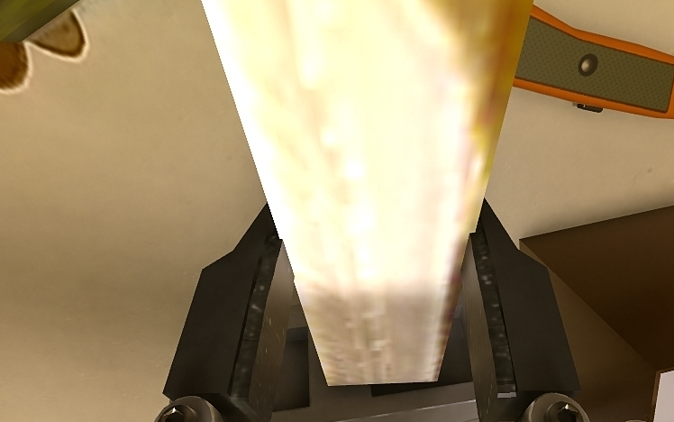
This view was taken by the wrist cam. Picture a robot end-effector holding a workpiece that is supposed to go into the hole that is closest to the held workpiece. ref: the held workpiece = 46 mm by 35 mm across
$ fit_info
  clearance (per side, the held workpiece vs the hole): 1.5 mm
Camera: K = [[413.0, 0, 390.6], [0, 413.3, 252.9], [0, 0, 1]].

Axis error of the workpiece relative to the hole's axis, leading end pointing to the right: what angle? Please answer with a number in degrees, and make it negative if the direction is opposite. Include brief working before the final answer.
Leading end at (381, 345)
50 mm back along its center line: (379, 283)
If it were straight, that would be at (376, 281)
The difference has a component of 2.8 px to the right
At about 2.84 px/mm, that's 2.8 / 2.84 = 1.0 mm
Its tail end leans asin(1.0 / 50) = 1° that way, so its leading end points to the left
So: -1
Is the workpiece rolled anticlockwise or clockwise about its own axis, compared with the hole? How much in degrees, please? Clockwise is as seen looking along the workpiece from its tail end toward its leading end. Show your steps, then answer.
Across its leading end, its midline runs from (330, 347) to (432, 343)
Matched to the hole, that would run from (330, 352) to (432, 338)
So it's rolled about 6° clockwise
So: clockwise, 6 degrees
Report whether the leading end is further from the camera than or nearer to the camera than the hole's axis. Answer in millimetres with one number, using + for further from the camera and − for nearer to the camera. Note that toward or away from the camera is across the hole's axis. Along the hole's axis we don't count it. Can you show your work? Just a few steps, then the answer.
Leading end at (381, 345), hole at (420, 347)
Gap along the axis ≈ 3.8 mm
Pushed straight in, it lands at (382, 348)
Its miss has a component of 1.7 px nearer to the camera
Scale that way ≈ 2.04 px/mm
Offset = 1.7 / 2.04 = 0.8 mm
So: -0.8
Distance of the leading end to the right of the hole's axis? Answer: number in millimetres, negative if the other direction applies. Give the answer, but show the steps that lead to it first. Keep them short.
Leading end at (381, 345), hole at (420, 347)
Gap along the axis ≈ 3.8 mm
Pushed straight in, it lands at (382, 348)
Its miss has a component of 38.1 px to the left
Scale that way ≈ 2.2 px/mm
Offset = 38.1 / 2.2 = 17.3 mm
So: -17.3
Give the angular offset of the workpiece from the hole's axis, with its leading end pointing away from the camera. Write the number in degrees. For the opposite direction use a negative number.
+1
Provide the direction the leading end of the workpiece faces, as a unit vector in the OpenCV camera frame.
[0.00, 0.61, 0.79]
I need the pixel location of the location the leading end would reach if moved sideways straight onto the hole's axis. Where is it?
(420, 343)
